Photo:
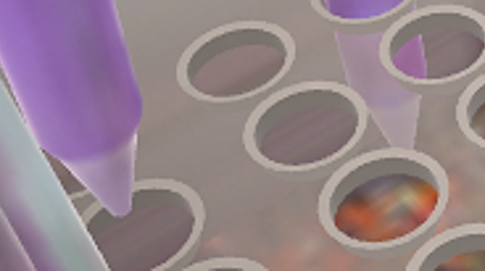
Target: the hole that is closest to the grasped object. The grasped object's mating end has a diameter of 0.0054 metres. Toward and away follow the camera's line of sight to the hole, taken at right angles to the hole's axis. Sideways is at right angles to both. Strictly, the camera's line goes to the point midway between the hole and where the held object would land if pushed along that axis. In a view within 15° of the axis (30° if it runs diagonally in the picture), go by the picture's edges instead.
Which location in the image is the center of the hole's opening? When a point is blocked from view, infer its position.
[137, 229]
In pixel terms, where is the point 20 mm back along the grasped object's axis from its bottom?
[77, 88]
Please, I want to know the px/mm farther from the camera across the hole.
6.9
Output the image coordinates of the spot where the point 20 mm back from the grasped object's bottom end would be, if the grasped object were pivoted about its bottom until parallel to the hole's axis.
[67, 77]
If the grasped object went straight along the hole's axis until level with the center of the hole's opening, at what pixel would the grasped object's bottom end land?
[125, 219]
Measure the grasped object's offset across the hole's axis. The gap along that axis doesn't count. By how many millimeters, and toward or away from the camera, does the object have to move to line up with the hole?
2 mm toward the camera.
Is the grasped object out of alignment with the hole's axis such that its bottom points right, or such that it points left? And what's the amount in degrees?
1° left
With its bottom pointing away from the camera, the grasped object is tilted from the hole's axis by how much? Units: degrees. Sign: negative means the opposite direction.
5
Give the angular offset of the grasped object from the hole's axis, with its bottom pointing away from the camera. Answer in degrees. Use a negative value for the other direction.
5
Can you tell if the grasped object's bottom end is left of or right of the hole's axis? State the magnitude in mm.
1 mm left
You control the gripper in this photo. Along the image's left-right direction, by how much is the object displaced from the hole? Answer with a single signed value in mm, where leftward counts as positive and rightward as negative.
+1 mm
